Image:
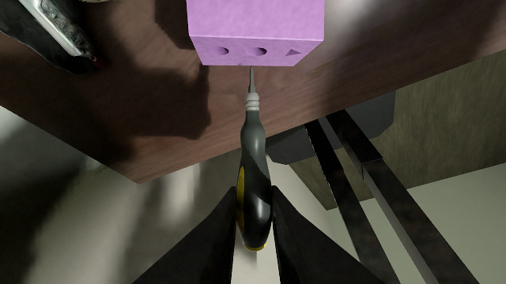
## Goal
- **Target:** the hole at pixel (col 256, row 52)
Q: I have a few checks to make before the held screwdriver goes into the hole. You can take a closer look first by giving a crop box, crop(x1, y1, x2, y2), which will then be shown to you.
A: crop(210, 30, 310, 130)
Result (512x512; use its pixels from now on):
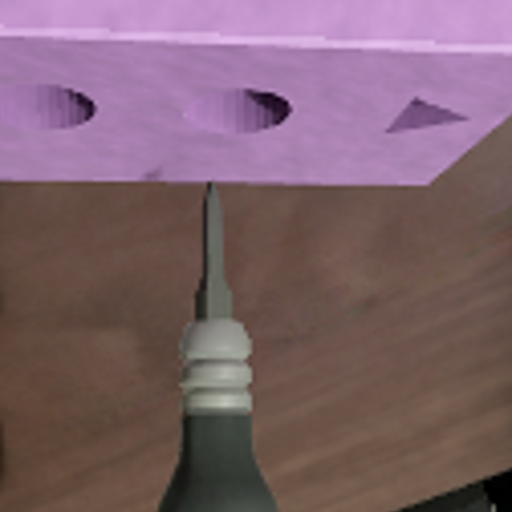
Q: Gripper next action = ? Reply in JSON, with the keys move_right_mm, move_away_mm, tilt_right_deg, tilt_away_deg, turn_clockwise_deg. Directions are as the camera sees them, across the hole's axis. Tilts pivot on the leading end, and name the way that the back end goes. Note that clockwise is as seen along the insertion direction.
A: {"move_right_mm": 2.9, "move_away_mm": -7.0, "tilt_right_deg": 1, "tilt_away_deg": 0, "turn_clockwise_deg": 0}
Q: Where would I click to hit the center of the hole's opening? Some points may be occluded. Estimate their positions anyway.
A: (237, 113)
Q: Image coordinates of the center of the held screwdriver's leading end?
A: (211, 181)
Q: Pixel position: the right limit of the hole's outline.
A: (291, 110)
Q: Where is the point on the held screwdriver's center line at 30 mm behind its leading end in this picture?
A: (216, 461)
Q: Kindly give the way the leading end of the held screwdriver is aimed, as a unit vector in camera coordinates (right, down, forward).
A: [-0.02, -0.99, -0.13]
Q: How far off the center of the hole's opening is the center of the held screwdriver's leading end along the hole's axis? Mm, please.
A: 4 mm
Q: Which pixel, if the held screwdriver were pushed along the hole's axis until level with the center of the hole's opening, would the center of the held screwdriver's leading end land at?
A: (210, 140)
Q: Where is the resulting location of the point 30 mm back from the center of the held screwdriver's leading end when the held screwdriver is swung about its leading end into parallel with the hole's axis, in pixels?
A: (220, 461)
